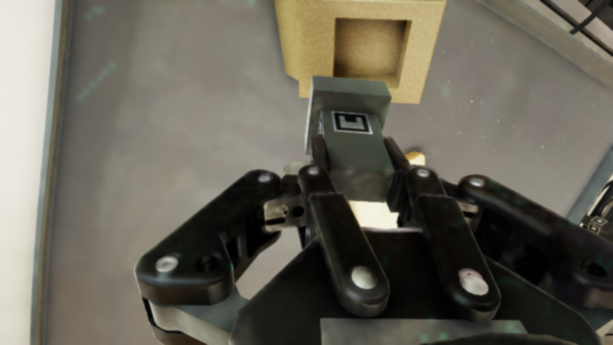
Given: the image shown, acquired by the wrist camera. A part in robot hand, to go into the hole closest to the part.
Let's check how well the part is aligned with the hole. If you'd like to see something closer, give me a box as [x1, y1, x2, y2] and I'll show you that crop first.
[250, 0, 540, 290]
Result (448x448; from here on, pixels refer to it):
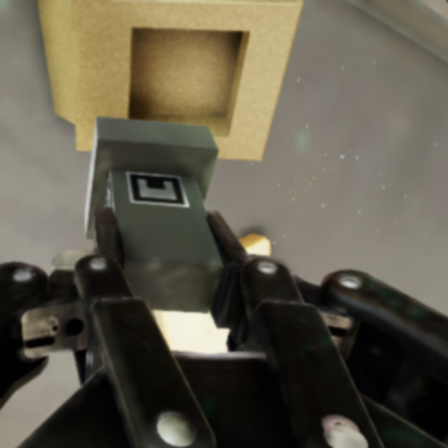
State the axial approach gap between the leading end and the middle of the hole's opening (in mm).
35.5 mm
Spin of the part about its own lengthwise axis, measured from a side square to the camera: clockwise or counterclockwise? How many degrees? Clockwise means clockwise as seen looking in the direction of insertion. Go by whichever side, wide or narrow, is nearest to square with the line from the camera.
Clockwise, 19.6 degrees
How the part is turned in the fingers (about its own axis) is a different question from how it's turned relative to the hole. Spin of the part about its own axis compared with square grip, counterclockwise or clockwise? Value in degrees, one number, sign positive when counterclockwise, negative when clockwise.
-3.1
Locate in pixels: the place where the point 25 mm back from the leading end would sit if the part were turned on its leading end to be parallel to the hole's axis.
(140,212)
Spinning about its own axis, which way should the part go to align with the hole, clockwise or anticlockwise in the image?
It should go anticlockwise.
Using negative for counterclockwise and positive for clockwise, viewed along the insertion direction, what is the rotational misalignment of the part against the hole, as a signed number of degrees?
+6.1°
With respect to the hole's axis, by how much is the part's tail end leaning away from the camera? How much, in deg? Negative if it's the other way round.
-4.7
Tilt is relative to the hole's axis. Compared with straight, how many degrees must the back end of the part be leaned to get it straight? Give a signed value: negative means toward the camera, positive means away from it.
+4.7°
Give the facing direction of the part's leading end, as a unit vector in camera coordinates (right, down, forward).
[-0.02, -0.64, 0.77]
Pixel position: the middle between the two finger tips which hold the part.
(153,232)
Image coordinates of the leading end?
(143,171)
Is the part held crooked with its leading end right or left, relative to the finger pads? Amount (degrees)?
Left, 0.1 degrees
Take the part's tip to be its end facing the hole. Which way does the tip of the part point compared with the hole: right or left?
Left
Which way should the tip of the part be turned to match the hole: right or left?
Right
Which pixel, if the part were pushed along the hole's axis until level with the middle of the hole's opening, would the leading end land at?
(146,124)
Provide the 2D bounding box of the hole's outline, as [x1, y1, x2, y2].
[126, 27, 250, 137]
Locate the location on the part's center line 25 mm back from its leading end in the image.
(150,207)
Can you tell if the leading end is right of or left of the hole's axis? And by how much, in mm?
Left, 14.7 mm
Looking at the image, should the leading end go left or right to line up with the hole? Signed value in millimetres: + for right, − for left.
14.7
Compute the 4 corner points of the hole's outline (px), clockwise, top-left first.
(131,27), (250,30), (228,137), (126,132)
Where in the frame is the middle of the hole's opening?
(183,85)
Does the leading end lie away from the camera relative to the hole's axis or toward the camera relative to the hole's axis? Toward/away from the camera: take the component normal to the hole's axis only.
Away
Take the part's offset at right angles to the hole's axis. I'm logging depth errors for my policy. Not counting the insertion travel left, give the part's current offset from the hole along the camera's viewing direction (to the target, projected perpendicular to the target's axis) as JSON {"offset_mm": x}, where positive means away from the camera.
{"offset_mm": 17.4}
